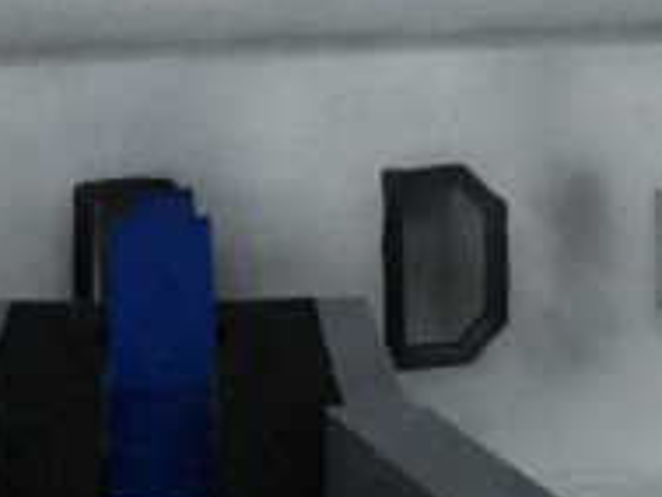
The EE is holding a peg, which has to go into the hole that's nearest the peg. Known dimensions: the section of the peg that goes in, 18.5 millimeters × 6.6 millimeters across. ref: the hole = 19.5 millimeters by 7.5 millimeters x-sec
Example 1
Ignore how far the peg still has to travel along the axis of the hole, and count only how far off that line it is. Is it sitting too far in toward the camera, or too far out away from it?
Too far in toward the camera

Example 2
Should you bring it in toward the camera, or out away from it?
Out away from it

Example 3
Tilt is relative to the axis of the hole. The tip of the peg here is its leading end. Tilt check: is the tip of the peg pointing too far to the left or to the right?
right

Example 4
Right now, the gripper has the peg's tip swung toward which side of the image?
Right

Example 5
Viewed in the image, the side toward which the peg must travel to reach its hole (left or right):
Left
